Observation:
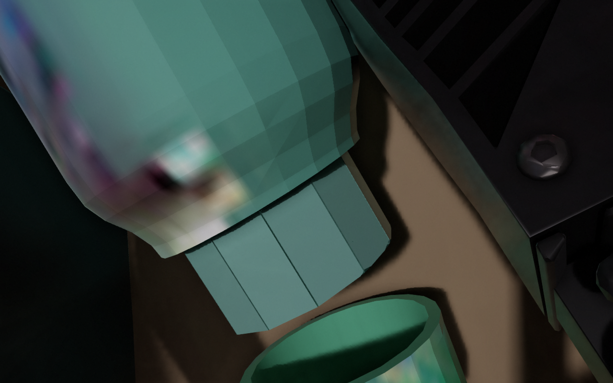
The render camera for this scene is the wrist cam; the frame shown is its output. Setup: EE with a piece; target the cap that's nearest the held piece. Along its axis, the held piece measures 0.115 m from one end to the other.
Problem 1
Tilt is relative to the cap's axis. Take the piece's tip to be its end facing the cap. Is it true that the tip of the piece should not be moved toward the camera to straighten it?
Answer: No

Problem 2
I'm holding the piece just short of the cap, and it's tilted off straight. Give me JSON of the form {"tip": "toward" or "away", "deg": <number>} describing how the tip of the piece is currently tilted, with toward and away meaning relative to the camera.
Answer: {"tip": "away", "deg": 4}

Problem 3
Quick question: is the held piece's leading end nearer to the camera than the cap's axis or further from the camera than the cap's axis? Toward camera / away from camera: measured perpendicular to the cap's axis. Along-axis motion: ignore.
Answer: nearer

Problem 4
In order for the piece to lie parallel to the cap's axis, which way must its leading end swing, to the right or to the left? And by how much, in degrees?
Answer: left, 9°

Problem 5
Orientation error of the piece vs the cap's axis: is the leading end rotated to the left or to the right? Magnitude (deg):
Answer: right, 9°

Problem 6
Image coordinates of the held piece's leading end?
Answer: [310, 274]

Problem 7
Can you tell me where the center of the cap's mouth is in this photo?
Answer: [337, 342]

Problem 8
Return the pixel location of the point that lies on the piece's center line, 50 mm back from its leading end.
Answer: [161, 31]

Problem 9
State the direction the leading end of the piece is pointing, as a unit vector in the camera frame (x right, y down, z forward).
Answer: [0.51, 0.85, 0.12]

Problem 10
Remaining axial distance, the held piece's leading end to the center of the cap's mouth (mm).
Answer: 15 mm

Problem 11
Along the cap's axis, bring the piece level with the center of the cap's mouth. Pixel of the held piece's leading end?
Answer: [340, 346]

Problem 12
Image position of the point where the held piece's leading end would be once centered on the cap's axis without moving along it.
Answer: [308, 271]
